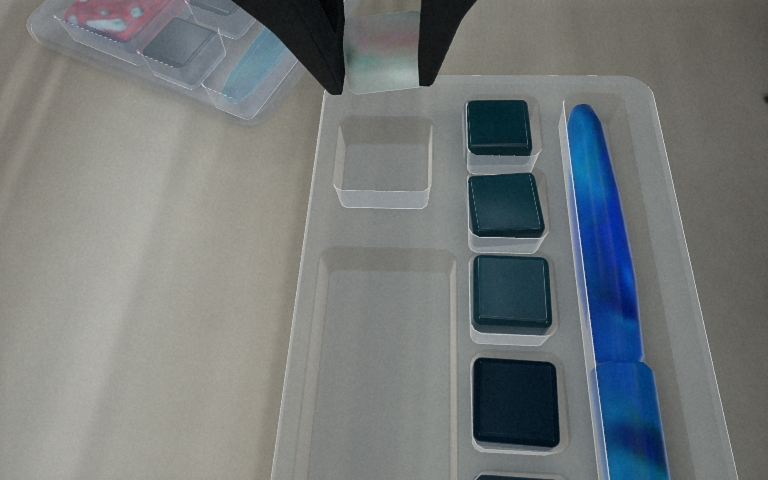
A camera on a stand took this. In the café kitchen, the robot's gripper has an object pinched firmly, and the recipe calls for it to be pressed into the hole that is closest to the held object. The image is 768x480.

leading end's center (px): (387, 67)
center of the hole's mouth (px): (383, 152)
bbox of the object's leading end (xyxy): [345, 37, 432, 98]
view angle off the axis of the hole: 37°
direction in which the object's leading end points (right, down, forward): [0.06, 0.48, 0.88]
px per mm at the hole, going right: 3.3
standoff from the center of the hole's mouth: 30.1 mm
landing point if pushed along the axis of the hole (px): (392, 140)
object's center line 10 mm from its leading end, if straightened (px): (385, 36)

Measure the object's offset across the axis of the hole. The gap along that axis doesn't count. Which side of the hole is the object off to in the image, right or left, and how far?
Right, 2.8 mm

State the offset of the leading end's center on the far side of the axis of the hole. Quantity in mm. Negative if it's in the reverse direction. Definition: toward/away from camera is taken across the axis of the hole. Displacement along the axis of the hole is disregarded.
4.1

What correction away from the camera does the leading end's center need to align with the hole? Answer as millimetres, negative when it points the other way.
-4.1

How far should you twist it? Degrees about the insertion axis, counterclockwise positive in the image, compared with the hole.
-9
